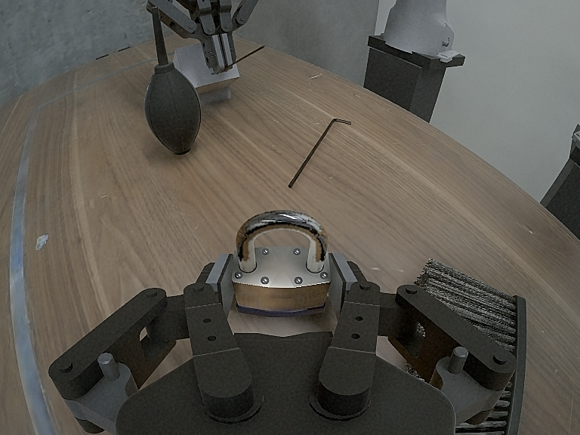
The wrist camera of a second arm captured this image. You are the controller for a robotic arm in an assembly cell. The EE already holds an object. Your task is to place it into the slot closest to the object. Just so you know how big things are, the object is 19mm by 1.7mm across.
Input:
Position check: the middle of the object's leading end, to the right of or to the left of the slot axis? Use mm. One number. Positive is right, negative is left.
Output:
2.7
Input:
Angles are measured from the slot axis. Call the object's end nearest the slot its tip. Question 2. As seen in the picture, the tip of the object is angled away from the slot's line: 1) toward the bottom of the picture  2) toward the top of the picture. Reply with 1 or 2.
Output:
2
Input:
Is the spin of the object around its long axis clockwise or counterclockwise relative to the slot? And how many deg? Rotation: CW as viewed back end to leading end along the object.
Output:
16° counterclockwise
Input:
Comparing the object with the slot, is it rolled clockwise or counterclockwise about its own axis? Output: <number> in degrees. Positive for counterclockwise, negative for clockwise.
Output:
16
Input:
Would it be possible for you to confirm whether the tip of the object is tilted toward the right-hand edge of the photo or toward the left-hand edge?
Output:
It is tilted toward the left-hand edge.
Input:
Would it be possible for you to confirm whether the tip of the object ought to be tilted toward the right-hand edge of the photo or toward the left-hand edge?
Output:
It ought to be tilted toward the right-hand edge.
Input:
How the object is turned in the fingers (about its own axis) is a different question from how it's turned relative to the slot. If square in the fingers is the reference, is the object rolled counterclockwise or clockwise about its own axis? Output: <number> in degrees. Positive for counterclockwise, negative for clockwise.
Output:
17
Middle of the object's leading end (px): (223,70)
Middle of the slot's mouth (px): (219,72)
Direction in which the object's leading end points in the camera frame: [-0.52, -0.26, 0.81]
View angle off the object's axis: 22°
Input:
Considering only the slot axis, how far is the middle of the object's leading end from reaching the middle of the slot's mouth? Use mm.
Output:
Hard to tell at this size: probably 0 to 19 mm. A closer look would settle it.
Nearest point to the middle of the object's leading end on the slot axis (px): (220,70)
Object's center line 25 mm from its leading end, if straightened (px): (228,64)
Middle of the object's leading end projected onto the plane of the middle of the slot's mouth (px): (221,72)
